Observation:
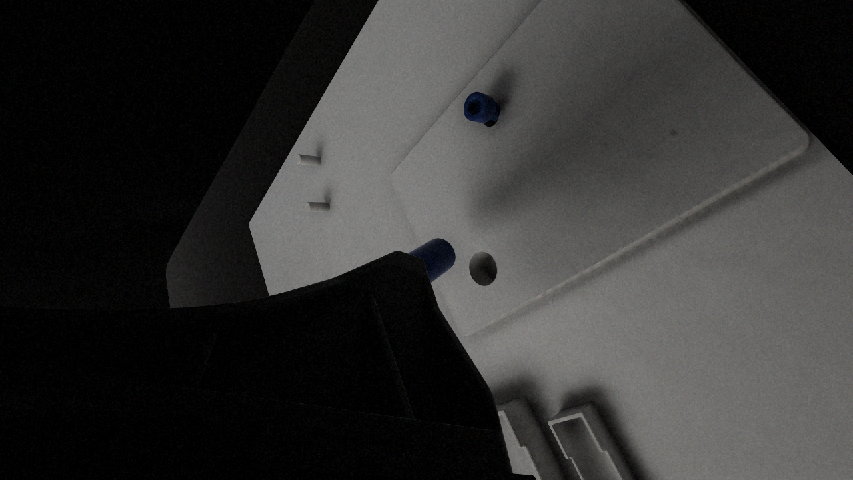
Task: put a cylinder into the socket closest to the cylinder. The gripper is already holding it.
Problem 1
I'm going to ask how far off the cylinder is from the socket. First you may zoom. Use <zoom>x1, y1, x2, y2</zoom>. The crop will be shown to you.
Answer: <zoom>400, 200, 530, 330</zoom>
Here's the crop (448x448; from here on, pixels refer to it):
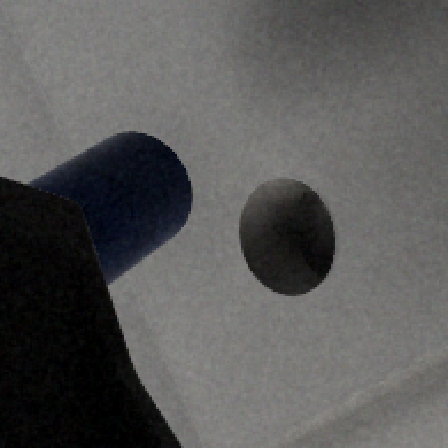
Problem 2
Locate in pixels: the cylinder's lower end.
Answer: (140, 187)
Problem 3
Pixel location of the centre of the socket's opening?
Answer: (285, 236)
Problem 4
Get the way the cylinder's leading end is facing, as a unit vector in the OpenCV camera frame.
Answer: [0.51, -0.28, 0.81]
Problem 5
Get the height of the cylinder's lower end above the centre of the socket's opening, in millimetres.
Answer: 25.4 mm
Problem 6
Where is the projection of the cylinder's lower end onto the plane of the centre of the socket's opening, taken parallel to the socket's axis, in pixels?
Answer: (258, 175)
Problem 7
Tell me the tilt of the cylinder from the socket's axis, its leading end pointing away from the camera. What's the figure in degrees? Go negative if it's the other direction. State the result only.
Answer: 10
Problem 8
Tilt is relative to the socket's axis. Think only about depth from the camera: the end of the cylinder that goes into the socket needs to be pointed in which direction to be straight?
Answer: Toward the camera
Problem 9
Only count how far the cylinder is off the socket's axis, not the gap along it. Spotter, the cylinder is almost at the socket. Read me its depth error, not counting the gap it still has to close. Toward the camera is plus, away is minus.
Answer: -3.2 mm
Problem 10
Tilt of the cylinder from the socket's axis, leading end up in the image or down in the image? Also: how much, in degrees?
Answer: up, 16°
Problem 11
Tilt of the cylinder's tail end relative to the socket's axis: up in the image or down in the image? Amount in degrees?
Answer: down, 16°
